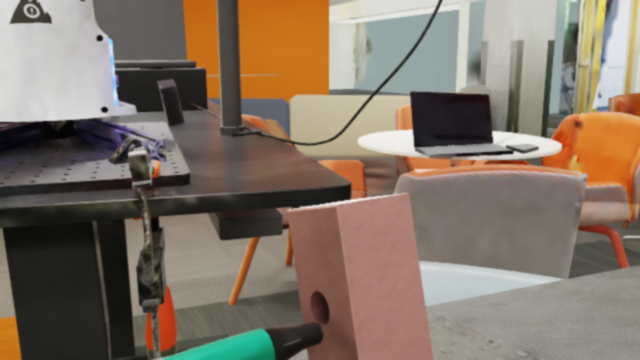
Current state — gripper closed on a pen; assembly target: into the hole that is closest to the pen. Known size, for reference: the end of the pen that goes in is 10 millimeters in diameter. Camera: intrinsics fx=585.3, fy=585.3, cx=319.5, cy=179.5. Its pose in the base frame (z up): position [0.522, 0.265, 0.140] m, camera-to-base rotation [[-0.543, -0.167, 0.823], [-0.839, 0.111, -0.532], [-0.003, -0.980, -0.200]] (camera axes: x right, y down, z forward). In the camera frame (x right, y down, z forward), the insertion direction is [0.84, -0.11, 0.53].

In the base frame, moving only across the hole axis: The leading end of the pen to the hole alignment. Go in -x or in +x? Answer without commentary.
+x
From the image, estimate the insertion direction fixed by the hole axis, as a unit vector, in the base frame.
[0.00, -1.00, 0.00]
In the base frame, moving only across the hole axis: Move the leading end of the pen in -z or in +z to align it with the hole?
+z
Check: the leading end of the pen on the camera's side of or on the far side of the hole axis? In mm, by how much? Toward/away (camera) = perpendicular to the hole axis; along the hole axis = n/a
camera's side, 5 mm
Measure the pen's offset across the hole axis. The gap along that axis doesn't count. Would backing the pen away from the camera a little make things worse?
No
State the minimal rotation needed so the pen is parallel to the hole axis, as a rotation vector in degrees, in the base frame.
[1, 0, -1]
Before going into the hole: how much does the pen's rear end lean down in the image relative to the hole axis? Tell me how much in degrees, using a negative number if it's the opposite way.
+1.2
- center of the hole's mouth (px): (319, 308)
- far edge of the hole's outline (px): (311, 311)
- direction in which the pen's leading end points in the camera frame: [0.83, -0.13, 0.54]
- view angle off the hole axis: 60.3°
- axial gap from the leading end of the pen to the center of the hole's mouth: 5 mm
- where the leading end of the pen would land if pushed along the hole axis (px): (333, 327)
